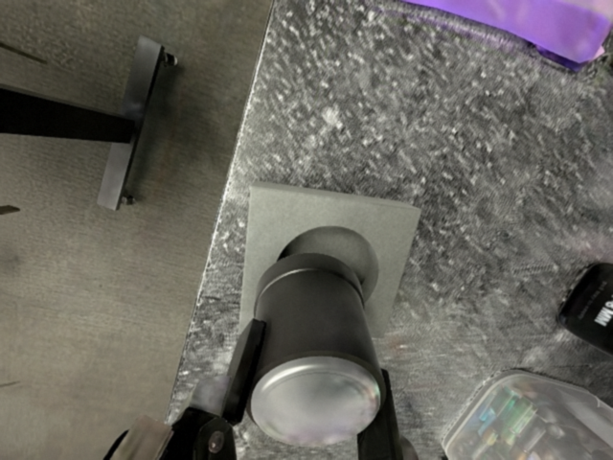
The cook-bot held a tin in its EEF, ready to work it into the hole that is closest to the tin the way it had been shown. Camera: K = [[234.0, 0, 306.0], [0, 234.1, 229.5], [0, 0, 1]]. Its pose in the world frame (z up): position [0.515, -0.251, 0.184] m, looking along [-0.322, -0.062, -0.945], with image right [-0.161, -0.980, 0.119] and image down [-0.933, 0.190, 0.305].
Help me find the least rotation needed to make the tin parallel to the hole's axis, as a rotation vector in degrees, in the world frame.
[5, 4, 0]
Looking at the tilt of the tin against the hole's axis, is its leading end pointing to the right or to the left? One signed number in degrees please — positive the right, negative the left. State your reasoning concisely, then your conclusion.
Leading end at [308, 299]
50 mm back along its center line: [313, 364]
If it were straight, that would be at [321, 357]
The difference has a component of 9.3 px to the left
At about 1.98 px/mm, that's 9.3 / 1.98 = 4.7 mm
Its rear end leans asin(4.7 / 50) = 5° that way, so its leading end points to the right
=> 5
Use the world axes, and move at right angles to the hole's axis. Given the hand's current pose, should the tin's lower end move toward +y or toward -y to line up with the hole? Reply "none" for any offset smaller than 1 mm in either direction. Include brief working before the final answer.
Move to the right ≈ 17.6 mm, along [0.11, -0.99, 0.00]
Move further from the camera ≈ -6.4 mm, along [-0.99, -0.11, 0.00]
y: 17.6 × -0.99 + -6.4 × -0.11 = -16.7 mm
=> -y
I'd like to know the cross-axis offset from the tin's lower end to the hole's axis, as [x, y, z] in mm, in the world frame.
[8.4, -16.8, 0.0]
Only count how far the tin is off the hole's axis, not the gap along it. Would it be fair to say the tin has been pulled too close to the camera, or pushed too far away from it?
pushed
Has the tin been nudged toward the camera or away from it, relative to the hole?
Away from it
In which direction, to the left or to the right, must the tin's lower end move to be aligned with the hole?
Right
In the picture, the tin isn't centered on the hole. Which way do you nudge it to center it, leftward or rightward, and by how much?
Rightward, 17.6 mm
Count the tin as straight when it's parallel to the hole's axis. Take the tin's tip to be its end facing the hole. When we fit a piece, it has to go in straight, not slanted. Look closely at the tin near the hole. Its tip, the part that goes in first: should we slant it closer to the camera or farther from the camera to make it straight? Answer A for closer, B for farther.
B
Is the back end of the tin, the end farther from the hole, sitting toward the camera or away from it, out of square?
Away from it
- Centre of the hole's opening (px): [327, 277]
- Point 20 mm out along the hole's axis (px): [333, 292]
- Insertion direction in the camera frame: [-0.12, -0.31, 0.94]
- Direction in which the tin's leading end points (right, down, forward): [-0.04, -0.39, 0.92]
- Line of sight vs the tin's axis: 39°
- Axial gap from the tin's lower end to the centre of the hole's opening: 10.0 mm
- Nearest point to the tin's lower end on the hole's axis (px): [330, 284]
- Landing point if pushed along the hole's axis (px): [306, 291]
